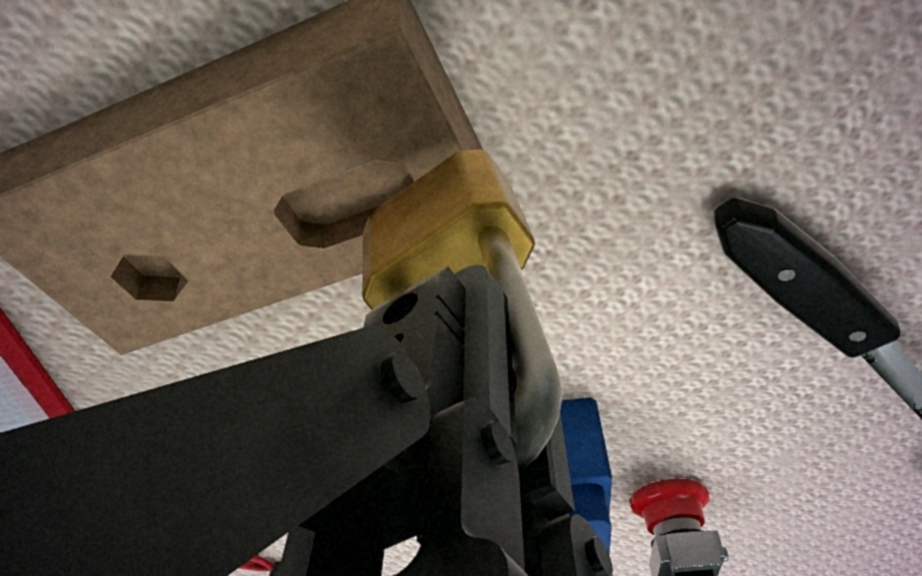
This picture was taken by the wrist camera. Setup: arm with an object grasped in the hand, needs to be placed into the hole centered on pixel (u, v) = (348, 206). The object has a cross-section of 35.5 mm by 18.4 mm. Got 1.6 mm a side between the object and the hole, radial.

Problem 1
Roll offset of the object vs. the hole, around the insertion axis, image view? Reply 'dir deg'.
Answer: ccw 11

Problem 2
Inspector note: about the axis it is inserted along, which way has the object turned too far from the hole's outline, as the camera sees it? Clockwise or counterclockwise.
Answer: counterclockwise

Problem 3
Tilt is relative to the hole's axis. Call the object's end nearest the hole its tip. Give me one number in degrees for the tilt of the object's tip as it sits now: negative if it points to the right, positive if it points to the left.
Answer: +2°

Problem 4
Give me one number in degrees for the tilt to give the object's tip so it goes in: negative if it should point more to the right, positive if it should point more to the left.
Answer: -2°

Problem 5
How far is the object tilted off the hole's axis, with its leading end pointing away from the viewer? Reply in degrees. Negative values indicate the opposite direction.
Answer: 18

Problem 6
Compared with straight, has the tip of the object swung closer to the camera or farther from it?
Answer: farther

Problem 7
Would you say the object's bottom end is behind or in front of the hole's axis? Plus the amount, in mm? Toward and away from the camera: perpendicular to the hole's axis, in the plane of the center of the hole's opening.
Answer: In front, 16.7 mm

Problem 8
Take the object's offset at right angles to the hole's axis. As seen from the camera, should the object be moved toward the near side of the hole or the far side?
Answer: far

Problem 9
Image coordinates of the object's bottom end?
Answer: (436, 209)

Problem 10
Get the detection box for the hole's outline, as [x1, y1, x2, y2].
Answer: [274, 161, 422, 247]

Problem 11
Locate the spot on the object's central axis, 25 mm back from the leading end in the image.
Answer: (445, 257)

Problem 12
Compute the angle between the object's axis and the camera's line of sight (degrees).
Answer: 24 deg

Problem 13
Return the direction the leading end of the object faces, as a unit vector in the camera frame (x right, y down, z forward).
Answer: [-0.10, -0.49, 0.87]

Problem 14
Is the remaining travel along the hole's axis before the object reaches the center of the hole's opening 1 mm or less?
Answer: No

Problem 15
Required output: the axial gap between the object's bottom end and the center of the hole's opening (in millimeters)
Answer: 19.8 mm

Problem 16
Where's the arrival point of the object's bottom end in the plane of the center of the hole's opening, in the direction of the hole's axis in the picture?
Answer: (434, 158)
